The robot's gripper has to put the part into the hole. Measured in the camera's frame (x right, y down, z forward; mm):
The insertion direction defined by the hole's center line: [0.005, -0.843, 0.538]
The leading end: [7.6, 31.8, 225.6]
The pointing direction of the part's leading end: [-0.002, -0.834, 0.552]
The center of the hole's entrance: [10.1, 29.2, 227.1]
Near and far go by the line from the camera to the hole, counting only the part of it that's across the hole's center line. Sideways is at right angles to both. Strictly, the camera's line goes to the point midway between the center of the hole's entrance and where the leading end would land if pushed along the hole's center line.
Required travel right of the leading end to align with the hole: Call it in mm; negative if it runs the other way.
2.5

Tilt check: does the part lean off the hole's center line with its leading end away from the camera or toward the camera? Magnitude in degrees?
Away, 0.9°

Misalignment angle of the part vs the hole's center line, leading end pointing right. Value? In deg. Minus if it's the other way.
-0.4
